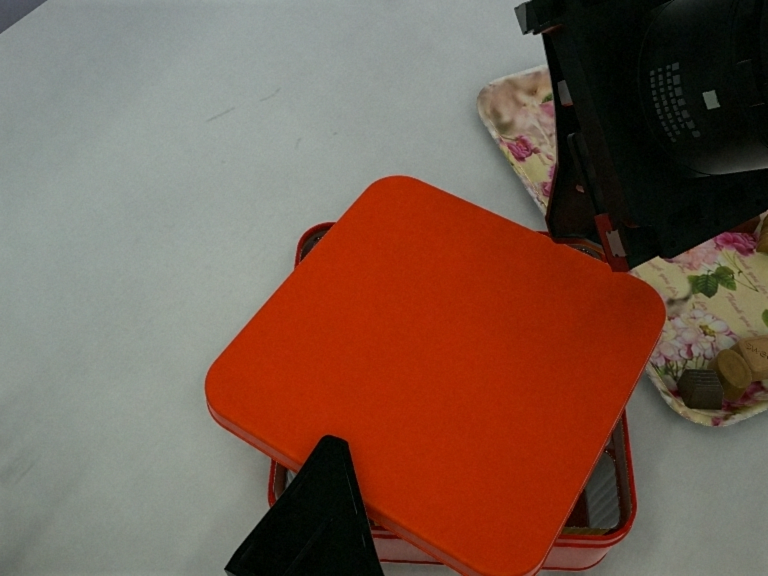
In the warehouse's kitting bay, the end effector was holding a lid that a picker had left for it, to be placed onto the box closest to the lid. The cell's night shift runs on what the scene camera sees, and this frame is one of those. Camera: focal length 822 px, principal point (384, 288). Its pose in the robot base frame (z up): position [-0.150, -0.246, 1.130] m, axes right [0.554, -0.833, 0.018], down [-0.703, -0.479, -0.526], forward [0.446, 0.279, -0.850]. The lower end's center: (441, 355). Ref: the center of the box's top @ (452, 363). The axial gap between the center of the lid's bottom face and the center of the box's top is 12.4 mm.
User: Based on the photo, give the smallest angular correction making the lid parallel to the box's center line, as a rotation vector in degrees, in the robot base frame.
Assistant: [4, -3, 0]
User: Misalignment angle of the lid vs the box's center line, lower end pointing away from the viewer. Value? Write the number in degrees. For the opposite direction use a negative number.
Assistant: -5
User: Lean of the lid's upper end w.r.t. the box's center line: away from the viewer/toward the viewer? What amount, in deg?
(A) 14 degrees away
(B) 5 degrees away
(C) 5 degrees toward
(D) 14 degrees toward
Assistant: B
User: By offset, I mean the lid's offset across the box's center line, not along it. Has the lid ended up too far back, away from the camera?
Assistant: No
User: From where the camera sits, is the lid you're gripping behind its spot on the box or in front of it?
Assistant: In front
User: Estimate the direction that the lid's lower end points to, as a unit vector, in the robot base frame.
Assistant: [-0.06, -0.06, -1.00]
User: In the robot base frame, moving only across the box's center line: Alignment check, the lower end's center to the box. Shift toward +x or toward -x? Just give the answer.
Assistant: +x
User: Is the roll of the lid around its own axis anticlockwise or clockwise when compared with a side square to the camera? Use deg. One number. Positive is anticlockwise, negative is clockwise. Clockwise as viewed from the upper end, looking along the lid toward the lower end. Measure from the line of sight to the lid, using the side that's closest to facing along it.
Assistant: -25
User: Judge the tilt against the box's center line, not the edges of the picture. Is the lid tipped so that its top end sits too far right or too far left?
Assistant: left
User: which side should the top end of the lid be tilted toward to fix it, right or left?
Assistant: right
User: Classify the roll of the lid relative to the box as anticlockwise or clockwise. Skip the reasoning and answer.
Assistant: clockwise
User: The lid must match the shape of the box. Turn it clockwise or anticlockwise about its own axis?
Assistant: anticlockwise
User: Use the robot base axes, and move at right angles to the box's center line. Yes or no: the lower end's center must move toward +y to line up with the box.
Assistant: no
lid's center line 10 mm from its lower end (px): (442, 345)
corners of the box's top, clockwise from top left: (299, 219), (605, 233), (643, 543), (262, 524)
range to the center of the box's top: 44.8 cm
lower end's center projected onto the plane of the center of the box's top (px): (439, 365)
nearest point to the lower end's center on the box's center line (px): (454, 352)
